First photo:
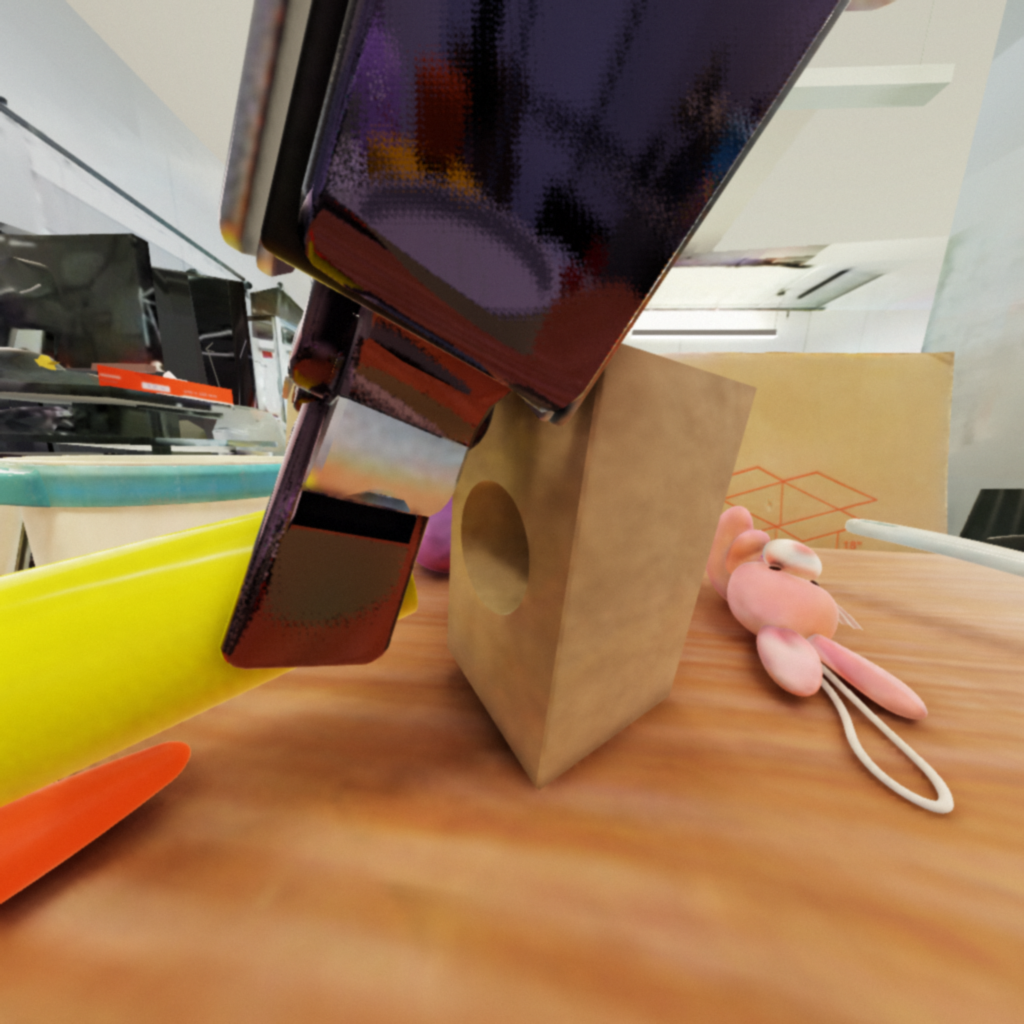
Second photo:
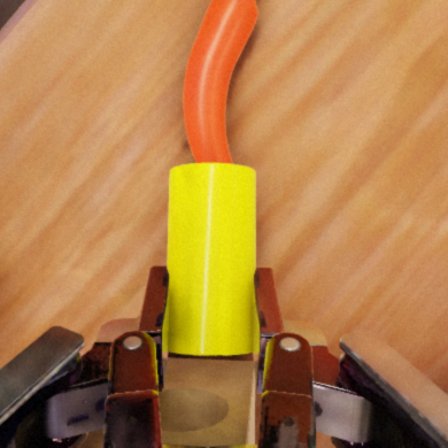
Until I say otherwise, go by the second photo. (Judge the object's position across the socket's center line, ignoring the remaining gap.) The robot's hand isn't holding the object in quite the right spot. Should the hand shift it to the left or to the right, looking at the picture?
It should shift it to the left.

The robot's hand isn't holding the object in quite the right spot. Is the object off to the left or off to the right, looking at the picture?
It's off to the right.

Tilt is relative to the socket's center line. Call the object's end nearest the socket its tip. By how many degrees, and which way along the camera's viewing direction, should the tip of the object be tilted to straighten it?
13° away from the camera
